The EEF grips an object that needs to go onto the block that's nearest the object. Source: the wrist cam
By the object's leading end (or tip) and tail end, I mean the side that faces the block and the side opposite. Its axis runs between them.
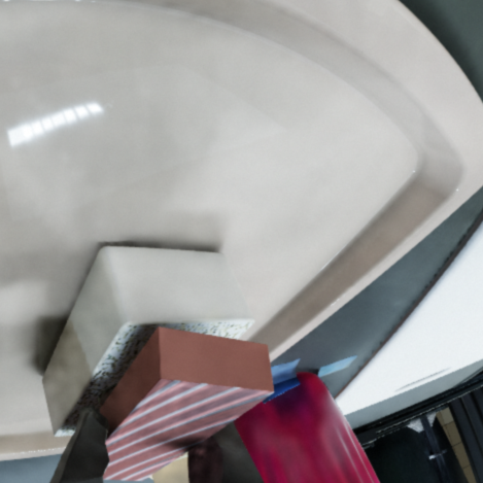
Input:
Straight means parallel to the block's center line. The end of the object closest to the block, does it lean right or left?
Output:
It leans right.
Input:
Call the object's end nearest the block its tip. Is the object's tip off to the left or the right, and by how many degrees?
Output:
The right, 12.8°
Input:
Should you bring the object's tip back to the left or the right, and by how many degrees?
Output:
The left, 12.8°
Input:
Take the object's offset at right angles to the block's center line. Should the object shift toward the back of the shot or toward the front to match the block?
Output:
Toward the back
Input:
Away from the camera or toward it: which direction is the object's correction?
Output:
Away from the camera.
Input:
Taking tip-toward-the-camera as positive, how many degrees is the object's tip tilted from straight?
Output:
-5.4 degrees
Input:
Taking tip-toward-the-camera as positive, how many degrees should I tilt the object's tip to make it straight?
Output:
5.4 degrees
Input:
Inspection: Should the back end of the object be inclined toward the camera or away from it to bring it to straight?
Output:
The back end should be inclined 5.4° away from the camera.
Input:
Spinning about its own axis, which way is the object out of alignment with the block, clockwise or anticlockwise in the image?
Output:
It's out anticlockwise.
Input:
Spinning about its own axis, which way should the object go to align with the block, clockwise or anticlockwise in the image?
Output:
It should go clockwise.
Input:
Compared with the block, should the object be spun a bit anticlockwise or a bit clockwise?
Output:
clockwise
